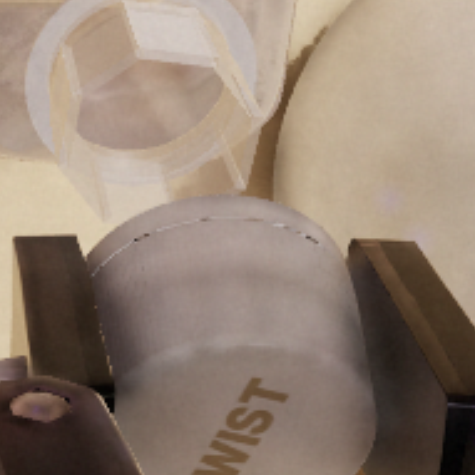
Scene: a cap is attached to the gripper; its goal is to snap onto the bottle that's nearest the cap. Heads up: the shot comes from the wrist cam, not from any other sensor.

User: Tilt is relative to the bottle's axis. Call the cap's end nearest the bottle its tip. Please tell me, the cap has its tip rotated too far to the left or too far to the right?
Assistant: Too far to the right.
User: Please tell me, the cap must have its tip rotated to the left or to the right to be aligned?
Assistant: To the left.
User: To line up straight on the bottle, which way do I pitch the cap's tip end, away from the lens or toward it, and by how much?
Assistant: Away from the lens, 11°
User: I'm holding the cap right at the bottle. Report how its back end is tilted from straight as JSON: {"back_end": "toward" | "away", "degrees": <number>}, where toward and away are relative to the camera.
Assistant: {"back_end": "away", "degrees": 11}
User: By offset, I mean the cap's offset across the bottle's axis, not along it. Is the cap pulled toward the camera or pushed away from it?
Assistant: pushed
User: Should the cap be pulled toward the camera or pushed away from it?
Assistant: pulled
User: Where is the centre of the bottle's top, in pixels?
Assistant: (159, 142)
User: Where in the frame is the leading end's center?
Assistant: (207, 303)
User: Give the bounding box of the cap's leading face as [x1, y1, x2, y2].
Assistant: [68, 194, 349, 399]
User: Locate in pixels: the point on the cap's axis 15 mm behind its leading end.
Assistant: (226, 398)
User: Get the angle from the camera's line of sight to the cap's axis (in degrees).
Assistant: 43
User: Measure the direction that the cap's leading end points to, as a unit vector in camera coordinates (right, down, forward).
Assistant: [0.01, -0.62, 0.79]
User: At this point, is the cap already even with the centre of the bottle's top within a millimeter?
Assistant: no
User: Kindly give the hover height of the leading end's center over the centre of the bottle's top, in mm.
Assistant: 27
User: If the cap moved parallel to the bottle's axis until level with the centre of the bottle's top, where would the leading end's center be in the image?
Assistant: (174, 197)
